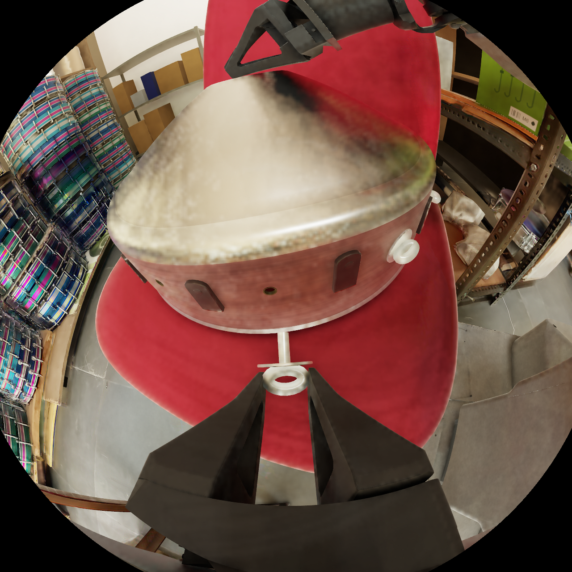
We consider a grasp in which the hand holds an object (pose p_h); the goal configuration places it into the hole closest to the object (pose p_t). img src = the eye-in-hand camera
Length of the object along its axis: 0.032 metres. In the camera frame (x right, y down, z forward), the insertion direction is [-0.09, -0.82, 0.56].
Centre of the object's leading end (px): (282, 333)
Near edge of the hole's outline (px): (269, 288)
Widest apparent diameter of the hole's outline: 11 px
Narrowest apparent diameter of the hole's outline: 6 px
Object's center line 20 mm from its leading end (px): (285, 372)
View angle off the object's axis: 82 degrees
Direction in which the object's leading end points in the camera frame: [-0.06, -0.94, 0.34]
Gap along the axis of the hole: 25 mm
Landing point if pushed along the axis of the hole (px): (279, 291)
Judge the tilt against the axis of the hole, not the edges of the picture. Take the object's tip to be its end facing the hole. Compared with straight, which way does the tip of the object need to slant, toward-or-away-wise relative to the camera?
Away from the camera
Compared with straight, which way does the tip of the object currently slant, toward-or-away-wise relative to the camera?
Toward the camera
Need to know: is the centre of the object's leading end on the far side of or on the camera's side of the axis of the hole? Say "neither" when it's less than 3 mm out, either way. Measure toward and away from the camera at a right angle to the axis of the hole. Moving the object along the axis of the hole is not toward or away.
neither
